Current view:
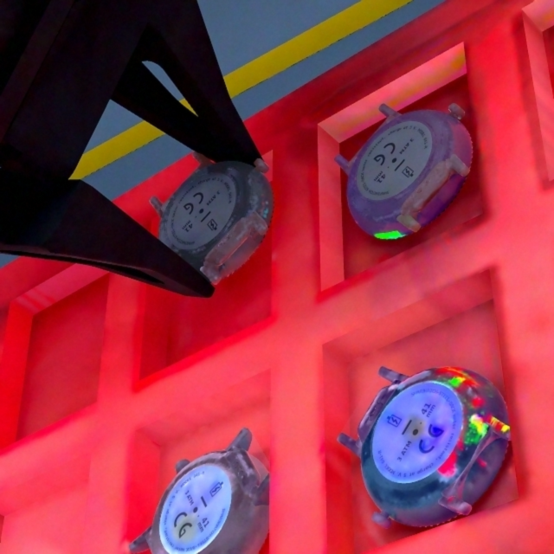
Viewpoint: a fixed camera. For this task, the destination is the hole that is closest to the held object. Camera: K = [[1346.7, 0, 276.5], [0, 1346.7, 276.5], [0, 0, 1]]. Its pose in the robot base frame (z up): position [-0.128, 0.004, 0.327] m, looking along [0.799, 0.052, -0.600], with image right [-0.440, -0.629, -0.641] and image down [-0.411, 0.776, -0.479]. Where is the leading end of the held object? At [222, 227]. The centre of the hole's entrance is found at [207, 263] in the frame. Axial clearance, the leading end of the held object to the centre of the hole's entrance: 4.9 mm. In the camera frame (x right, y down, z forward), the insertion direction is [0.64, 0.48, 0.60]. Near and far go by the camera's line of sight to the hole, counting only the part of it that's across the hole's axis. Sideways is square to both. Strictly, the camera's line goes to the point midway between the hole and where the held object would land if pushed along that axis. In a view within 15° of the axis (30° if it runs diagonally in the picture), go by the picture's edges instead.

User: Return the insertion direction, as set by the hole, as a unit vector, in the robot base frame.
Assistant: [0.00, 0.00, -1.00]

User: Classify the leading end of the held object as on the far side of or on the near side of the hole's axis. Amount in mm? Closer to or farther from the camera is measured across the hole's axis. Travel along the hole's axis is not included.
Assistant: 2.0 mm to the near side

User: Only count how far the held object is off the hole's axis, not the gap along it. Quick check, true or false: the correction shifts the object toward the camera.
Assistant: False

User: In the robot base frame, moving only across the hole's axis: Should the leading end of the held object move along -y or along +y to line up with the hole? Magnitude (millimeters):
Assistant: 12.4 mm +y

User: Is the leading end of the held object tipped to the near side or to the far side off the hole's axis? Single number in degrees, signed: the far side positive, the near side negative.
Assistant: +6

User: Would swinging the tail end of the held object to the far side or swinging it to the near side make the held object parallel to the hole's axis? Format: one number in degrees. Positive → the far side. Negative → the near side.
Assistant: +6

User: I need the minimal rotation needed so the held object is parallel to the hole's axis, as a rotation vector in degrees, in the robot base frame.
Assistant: [-1, 6, 0]

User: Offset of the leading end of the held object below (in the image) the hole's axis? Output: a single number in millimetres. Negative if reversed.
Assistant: -12.3

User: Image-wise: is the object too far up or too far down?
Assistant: Too far up

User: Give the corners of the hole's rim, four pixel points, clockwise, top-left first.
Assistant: [151, 219], [274, 148], [272, 316], [137, 383]

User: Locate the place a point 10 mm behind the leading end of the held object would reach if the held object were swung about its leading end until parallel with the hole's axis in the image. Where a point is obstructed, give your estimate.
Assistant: [201, 211]

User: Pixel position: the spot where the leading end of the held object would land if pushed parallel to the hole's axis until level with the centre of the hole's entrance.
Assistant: [232, 235]
